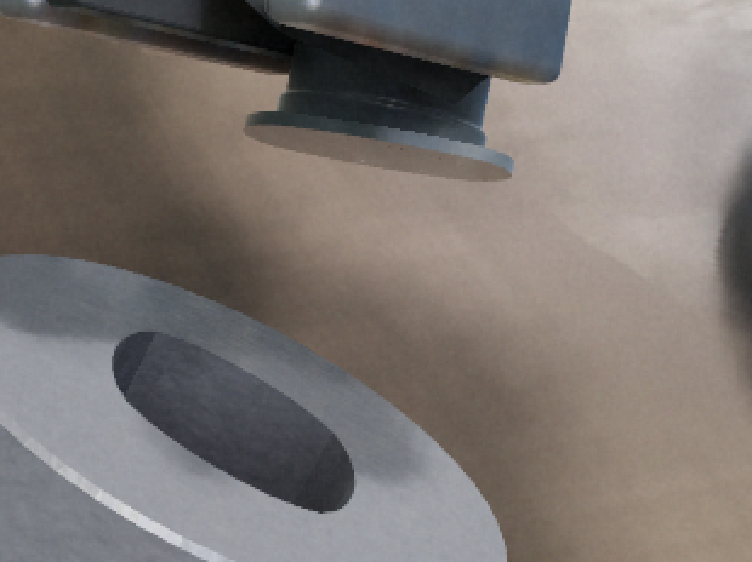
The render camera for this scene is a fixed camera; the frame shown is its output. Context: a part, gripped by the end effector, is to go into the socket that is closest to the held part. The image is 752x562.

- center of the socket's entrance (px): [234, 417]
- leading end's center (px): [375, 154]
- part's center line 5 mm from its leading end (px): [387, 90]
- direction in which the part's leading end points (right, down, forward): [-0.19, 0.98, 0.03]
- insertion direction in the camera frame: [-0.46, 0.83, 0.32]
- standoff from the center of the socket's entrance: 24.6 mm
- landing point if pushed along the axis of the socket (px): [235, 416]

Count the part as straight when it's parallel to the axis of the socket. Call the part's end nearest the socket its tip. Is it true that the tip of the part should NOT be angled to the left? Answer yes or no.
no

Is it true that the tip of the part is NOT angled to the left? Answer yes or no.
yes

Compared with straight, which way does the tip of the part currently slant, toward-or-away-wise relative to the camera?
Toward the camera

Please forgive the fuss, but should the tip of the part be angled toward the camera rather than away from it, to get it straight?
No
